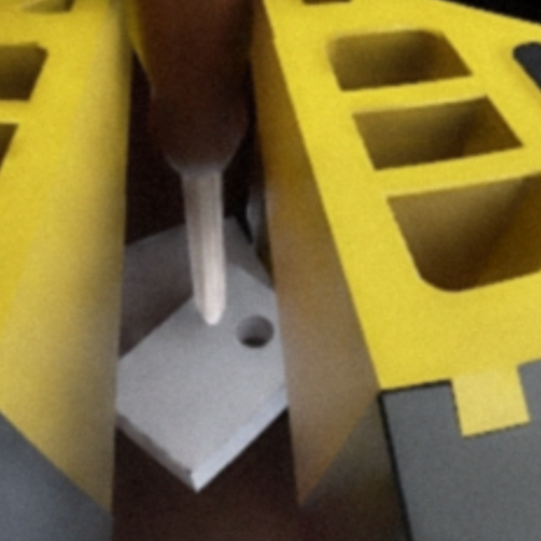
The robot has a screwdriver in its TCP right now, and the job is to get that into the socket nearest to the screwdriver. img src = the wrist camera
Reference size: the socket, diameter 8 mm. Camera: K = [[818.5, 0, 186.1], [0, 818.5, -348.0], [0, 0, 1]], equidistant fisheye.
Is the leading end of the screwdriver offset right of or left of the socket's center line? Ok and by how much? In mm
Left, 9 mm
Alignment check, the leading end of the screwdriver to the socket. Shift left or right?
Right
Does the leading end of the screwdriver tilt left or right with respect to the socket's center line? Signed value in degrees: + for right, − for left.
0
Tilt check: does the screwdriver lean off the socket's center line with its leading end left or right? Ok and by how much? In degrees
0 deg
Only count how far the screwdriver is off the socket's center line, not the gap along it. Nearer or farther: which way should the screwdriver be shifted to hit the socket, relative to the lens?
Nearer
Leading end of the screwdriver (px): (212, 318)
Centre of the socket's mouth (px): (254, 331)
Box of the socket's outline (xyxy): [235, 315, 274, 348]
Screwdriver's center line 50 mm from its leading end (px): (204, 215)
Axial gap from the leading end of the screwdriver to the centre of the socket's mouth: 5 mm
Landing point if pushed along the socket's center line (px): (212, 324)
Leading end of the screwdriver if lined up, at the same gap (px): (255, 325)
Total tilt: 1 deg
